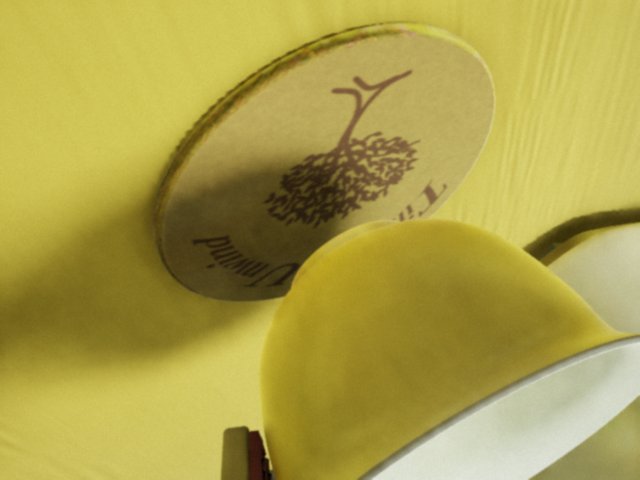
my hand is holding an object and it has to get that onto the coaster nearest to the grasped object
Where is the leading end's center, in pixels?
(352, 266)

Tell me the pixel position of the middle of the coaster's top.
(337, 188)

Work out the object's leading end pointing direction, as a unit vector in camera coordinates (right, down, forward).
[-0.44, -0.74, 0.51]

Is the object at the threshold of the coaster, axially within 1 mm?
No

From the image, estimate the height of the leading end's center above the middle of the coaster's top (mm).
24.4

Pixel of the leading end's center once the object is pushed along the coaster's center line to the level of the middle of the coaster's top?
(308, 193)

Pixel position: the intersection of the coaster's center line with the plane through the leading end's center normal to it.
(381, 259)

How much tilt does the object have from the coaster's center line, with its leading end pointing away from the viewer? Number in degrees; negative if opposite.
1

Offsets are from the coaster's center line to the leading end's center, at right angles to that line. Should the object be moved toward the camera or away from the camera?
away from the camera

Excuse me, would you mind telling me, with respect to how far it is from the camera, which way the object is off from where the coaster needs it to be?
Too near the camera
